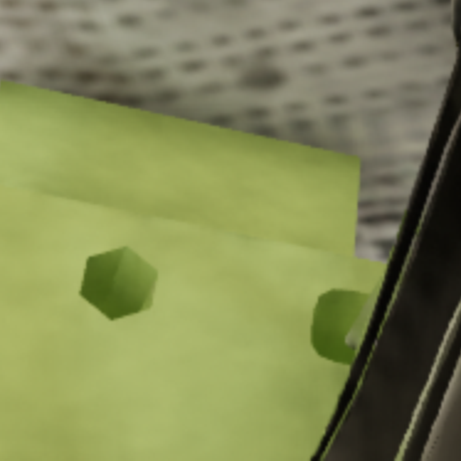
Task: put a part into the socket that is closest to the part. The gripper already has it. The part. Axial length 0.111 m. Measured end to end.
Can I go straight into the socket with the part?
No. Tilt the part's back end 5° to the left and 9° toward the bottom of the picture, pivoting on its leading end. Move the part 0.8 mm to the left and 2.9 mm toward the top of the picture. Then guide it straight in.
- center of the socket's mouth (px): [359, 329]
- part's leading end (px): [374, 346]
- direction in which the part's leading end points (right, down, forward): [-0.43, 0.68, 0.60]
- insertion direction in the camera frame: [-0.35, 0.58, 0.74]
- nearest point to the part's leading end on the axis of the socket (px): [368, 314]
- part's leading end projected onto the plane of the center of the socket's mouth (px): [365, 361]
